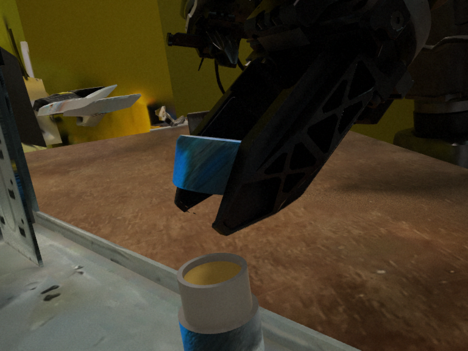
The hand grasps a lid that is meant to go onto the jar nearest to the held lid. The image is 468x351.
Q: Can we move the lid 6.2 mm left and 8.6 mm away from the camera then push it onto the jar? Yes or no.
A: No. That move goes the wrong way. Tilt the lid's top 14° left and 8° towards the camera, pivoting on its leading end. Shift the lid 6.2 mm left and 8.6 mm towards the camera. Then slide it straight on.
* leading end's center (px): (215, 187)
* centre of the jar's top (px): (212, 269)
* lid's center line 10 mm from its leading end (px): (218, 161)
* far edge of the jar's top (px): (210, 253)
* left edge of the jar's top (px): (176, 275)
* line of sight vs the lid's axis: 82°
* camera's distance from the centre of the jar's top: 16.1 cm
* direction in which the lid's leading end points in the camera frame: [-0.11, 0.99, 0.11]
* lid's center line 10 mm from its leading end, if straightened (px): (212, 162)
